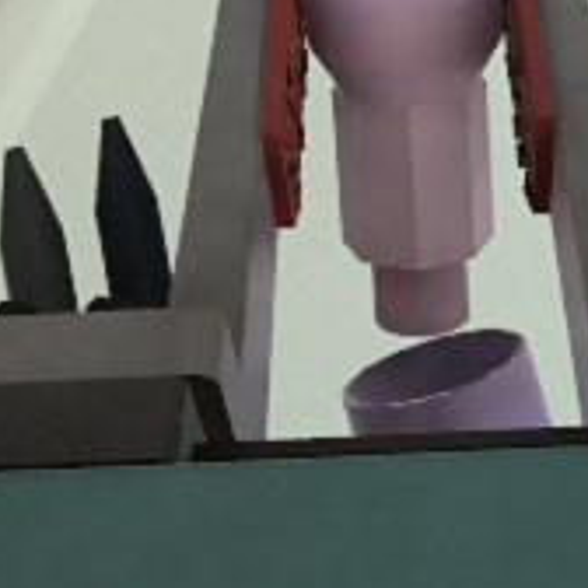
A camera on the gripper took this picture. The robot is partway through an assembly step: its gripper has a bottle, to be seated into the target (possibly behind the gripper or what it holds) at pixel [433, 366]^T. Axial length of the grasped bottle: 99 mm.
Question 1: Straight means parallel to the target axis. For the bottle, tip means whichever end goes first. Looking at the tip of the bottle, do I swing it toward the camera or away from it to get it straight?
Toward
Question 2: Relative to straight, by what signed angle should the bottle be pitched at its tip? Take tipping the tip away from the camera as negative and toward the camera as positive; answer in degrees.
+12.6°
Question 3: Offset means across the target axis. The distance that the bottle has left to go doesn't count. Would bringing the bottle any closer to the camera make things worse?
No
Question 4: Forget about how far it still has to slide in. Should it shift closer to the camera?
Yes
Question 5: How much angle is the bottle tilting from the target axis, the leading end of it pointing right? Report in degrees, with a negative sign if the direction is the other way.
-12.4
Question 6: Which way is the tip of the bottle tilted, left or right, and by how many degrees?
Left, 12.4 degrees
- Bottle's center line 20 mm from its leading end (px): (413, 175)
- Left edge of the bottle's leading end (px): (375, 319)
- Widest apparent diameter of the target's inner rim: 173 px
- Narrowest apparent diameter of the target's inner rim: 51 px
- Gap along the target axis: 6 mm
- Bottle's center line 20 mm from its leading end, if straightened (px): (380, 173)
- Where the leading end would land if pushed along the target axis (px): (434, 354)
